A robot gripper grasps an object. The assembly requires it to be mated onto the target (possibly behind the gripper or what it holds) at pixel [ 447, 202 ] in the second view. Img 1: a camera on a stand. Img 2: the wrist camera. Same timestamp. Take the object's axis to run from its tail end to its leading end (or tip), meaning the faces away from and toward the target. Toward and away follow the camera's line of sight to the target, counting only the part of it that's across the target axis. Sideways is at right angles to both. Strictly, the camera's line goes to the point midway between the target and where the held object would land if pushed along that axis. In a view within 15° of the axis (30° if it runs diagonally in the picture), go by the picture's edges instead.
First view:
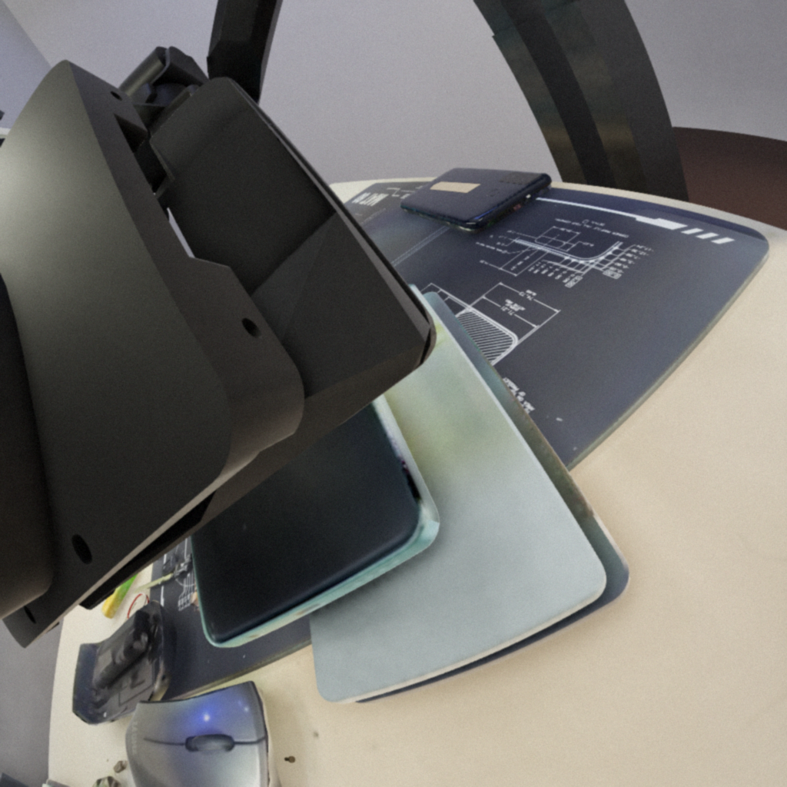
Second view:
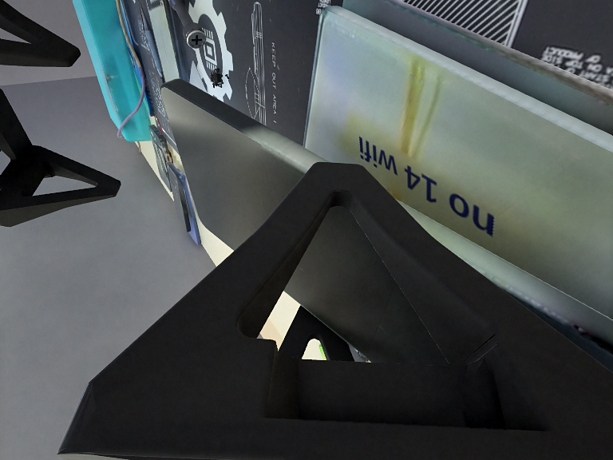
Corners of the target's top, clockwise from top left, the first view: (297, 358), (412, 280), (616, 584), (315, 705)
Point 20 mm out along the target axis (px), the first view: (346, 381)
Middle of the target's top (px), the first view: (380, 419)
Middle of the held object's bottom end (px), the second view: (332, 250)
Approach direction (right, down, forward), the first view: [0.51, 0.64, 0.57]
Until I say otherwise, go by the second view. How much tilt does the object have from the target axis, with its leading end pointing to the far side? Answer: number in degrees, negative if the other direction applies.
4
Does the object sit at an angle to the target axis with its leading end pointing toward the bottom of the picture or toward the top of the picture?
Up
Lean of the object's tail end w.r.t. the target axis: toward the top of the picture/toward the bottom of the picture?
Down
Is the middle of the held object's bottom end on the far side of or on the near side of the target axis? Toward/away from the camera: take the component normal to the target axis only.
Far side
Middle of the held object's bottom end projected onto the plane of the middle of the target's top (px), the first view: (312, 427)
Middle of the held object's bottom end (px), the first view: (264, 381)
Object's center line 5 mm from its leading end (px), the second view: (324, 258)
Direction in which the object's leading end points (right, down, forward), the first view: [0.52, 0.41, 0.75]
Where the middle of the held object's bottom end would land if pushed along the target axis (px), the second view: (384, 227)
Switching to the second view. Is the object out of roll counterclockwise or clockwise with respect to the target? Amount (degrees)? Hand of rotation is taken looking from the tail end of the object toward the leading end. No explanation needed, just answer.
0°
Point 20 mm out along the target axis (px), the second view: (406, 221)
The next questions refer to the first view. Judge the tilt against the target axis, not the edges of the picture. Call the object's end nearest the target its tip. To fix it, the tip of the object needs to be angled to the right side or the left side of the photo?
It needs to be angled to the left side.
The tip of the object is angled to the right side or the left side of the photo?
It is angled to the right side.
